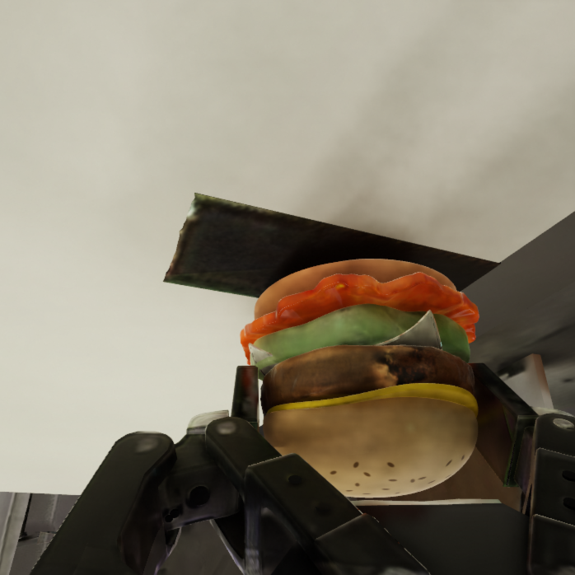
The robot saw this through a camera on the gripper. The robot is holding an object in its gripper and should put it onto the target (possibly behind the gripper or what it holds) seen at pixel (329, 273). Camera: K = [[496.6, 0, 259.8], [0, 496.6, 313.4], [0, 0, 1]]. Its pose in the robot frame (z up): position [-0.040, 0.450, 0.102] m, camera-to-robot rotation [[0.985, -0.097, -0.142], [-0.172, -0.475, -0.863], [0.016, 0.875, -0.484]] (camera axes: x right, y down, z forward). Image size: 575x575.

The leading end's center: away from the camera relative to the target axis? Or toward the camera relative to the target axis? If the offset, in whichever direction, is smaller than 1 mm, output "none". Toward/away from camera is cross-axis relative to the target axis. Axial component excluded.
none

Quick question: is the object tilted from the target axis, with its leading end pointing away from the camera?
no

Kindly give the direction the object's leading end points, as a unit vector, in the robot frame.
[0.01, 0.10, -1.00]

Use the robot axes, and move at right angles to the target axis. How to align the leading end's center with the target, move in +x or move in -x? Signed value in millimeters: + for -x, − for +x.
6.1

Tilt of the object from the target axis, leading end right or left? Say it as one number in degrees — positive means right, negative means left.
1

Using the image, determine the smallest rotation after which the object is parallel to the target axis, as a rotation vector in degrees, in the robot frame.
[-6, 0, 0]

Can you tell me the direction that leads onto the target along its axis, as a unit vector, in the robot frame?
[0.00, 0.00, -1.00]

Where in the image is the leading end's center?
(349, 304)

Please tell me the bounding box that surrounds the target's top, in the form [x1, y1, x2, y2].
[162, 192, 501, 325]

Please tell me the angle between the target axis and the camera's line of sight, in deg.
57 degrees

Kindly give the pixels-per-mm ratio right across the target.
2.7

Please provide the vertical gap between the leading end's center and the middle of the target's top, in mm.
14.3 mm

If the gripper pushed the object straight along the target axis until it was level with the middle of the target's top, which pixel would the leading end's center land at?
(345, 270)
